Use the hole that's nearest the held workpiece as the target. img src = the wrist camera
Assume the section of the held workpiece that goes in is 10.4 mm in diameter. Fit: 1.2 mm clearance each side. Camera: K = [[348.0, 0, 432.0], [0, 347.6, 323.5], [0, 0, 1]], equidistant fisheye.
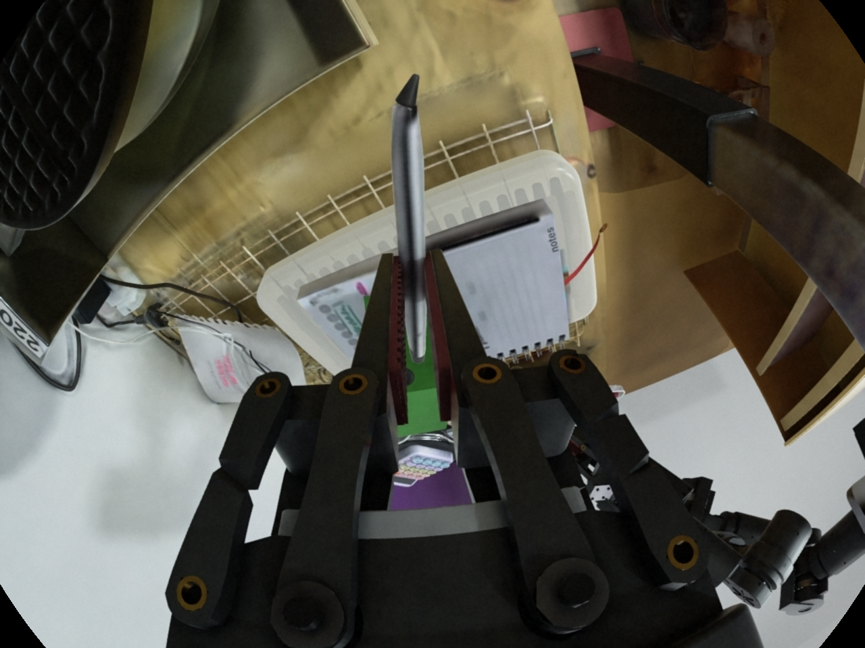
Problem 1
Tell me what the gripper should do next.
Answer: Tilt the held workpiece's rear end 3° to the right and 4° further from the camera, pivoting on its leading end. Move the held workpiece 9.0 mm to the left and 3.9 mm further from the camera. Then slide it straight in.
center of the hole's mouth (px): (402, 377)
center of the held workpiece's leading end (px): (418, 358)
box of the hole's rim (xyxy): [392, 368, 413, 385]
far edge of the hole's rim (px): (402, 368)
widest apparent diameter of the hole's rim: 21 px
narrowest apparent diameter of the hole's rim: 17 px
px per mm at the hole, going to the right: 1.6
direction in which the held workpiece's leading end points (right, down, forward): [0.00, 0.63, 0.78]
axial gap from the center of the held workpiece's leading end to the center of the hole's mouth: 24.1 mm
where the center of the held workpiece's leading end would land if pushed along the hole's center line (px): (417, 382)
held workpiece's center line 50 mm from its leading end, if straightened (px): (420, 291)
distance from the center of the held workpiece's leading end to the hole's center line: 9.9 mm
